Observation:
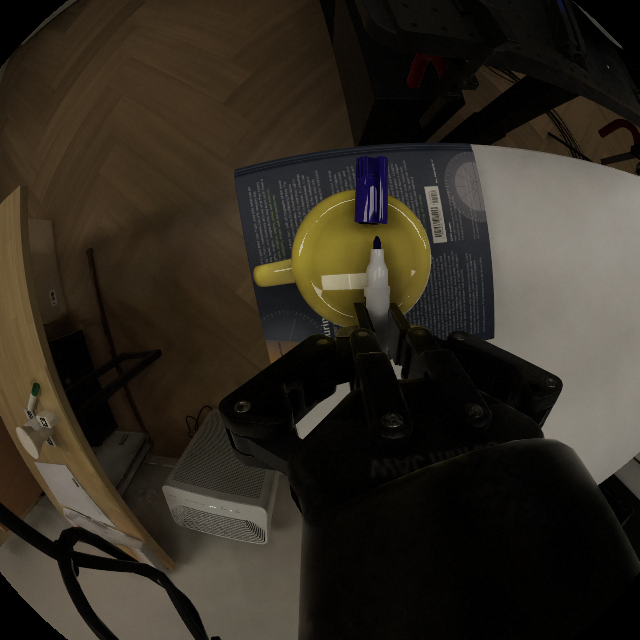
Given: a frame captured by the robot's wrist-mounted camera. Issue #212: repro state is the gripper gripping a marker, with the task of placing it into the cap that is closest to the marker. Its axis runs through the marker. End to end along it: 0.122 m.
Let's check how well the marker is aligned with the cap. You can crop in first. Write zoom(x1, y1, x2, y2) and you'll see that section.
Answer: zoom(320, 210, 420, 310)
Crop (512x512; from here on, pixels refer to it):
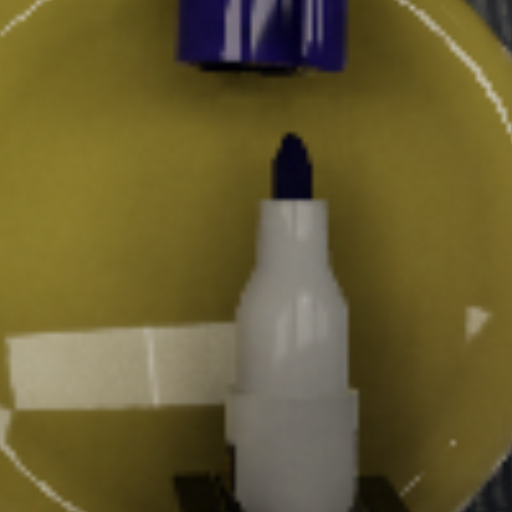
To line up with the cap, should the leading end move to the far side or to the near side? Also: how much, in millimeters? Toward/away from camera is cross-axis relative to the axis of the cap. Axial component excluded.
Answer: Unclear from this view: somewhere between 24.0 mm to the near side and 3.0 mm to the far side. I'd look again from closer, or from another side.
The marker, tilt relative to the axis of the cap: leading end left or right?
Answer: Left
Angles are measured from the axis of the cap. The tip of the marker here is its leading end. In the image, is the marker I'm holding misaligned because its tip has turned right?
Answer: No
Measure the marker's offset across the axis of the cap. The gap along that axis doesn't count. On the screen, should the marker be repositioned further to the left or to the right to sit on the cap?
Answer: It should be repositioned further to the left.
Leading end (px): (292, 132)
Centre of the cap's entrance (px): (247, 68)
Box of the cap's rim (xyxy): [186, 62, 307, 74]
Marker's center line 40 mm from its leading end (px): (290, 490)
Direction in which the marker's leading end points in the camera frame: [-0.02, -0.97, -0.25]
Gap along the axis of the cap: 6.7 mm
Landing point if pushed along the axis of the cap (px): (294, 72)
